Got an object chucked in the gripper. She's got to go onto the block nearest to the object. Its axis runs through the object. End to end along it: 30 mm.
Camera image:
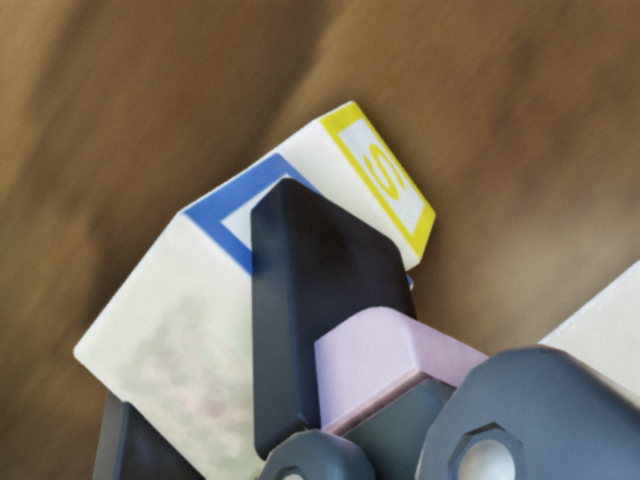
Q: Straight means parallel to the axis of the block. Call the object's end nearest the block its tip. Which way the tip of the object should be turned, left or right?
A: It should be turned to the left.

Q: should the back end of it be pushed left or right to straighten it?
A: right

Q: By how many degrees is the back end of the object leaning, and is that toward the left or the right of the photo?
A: 5.2°, toward the left.

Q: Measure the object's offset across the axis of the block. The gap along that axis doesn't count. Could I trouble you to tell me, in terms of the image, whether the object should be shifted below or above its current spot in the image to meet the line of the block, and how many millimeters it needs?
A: Above, 5.5 mm

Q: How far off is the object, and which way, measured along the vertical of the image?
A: 5.5 mm toward the bottom

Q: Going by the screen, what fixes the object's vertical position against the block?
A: Bring it higher

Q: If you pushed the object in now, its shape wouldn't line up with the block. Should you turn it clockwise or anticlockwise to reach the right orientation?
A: Turn it clockwise.

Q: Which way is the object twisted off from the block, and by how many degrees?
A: Counterclockwise, 10.8°

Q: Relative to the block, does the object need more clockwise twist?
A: Yes.

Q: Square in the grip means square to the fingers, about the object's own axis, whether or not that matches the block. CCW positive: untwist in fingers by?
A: -3.8°

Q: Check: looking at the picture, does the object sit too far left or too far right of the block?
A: Too far left

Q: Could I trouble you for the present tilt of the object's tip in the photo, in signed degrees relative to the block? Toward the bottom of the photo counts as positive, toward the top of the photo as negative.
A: -5.2°
